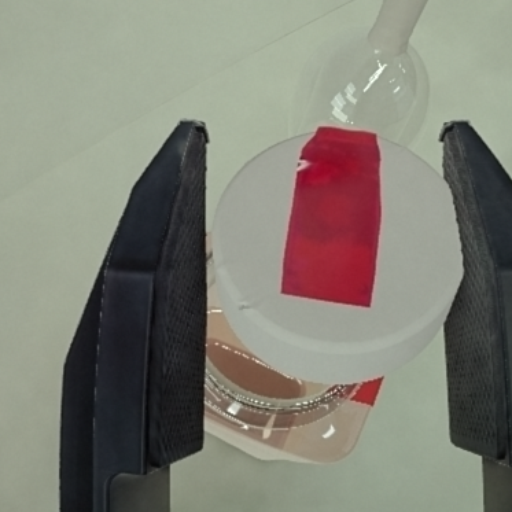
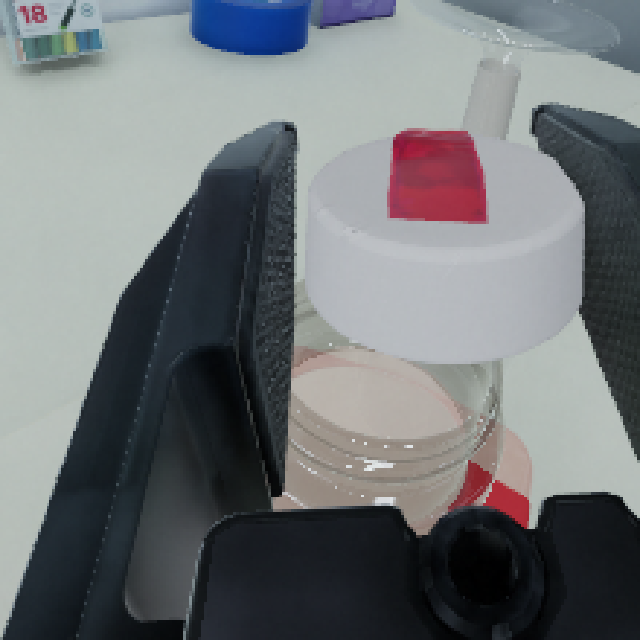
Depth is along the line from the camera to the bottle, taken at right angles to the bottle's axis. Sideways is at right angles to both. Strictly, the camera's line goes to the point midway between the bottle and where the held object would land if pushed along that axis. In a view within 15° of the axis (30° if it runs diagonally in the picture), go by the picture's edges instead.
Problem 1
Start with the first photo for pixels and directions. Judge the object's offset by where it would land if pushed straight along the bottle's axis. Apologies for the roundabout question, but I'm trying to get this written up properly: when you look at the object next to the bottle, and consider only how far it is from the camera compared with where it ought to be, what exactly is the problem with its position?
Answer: It's too far from the camera
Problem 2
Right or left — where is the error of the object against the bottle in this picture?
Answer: Right
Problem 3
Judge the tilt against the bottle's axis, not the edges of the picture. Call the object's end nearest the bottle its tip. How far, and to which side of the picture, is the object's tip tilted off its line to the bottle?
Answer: 11.0° to the right
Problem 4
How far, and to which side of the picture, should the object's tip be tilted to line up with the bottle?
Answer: 11.0° to the left
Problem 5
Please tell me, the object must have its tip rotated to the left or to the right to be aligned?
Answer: To the left.
